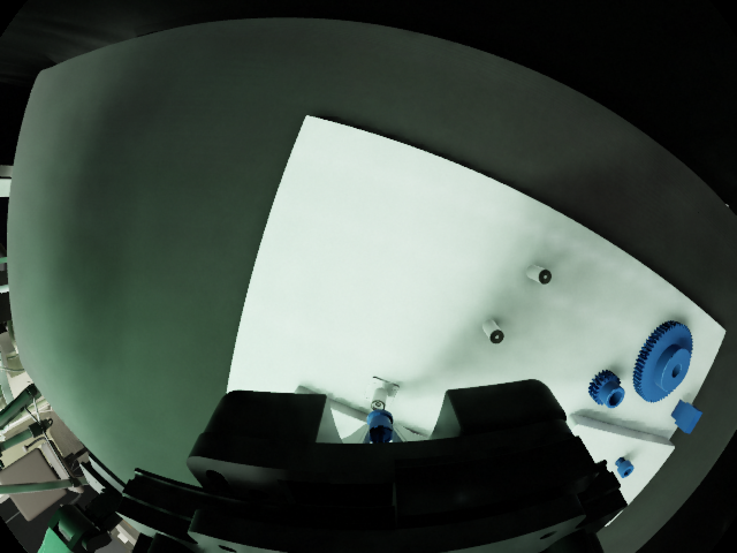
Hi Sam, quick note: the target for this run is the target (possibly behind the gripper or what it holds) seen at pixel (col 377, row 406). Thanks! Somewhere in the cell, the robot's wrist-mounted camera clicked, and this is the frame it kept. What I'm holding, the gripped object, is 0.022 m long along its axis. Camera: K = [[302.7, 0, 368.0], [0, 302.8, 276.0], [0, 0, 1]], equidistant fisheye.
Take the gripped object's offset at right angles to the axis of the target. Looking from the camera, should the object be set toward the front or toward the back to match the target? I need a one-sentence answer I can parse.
It should be set toward the front.
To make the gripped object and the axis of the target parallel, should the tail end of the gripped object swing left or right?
left
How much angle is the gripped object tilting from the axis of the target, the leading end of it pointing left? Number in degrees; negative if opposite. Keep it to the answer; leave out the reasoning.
8
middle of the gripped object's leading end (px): [380, 418]
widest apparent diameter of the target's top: 15 px
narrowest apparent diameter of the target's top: 12 px
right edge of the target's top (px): [385, 407]
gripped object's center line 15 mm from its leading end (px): [380, 435]
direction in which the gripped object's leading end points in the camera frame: [0.02, -0.18, 0.98]
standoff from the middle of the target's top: 6.6 mm
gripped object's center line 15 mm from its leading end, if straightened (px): [376, 435]
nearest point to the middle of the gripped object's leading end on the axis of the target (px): [376, 412]
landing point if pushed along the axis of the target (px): [381, 412]
